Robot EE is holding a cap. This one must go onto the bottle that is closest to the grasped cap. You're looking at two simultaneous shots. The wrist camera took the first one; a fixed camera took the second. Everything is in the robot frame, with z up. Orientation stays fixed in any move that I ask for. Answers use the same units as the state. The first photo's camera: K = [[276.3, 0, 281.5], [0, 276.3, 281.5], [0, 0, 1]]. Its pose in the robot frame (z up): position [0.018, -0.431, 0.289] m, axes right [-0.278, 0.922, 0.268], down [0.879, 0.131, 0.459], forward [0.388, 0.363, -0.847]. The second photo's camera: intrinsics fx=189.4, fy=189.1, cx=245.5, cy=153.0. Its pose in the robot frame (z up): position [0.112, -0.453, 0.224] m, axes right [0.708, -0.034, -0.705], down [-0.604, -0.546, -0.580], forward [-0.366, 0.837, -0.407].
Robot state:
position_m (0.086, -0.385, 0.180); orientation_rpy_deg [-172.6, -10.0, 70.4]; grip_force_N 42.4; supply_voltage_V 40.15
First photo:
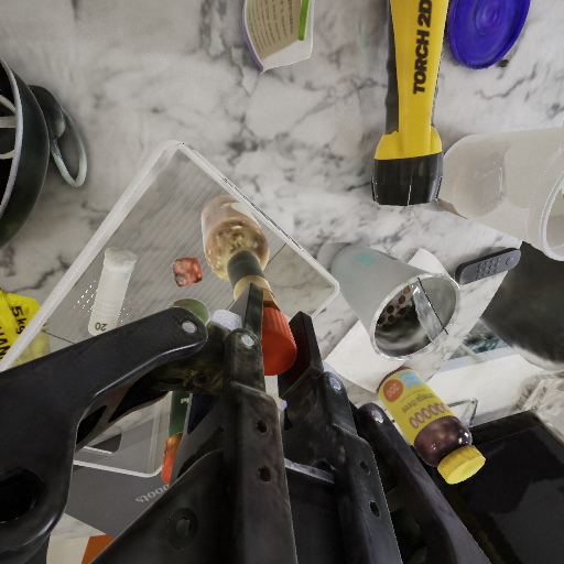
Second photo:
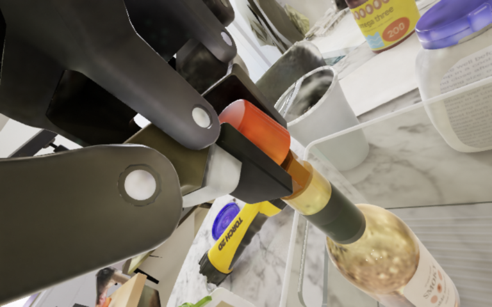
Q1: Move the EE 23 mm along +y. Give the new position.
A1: (0.086, -0.362, 0.180)
